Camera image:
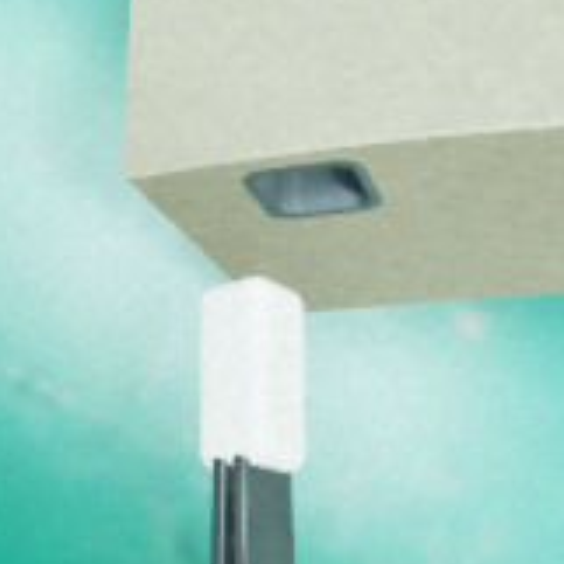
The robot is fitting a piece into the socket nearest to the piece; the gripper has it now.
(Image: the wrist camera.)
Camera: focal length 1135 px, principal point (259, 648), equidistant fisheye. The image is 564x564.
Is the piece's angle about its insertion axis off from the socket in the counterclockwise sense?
Yes.
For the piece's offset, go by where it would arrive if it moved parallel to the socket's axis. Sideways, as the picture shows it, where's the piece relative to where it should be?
Too far left
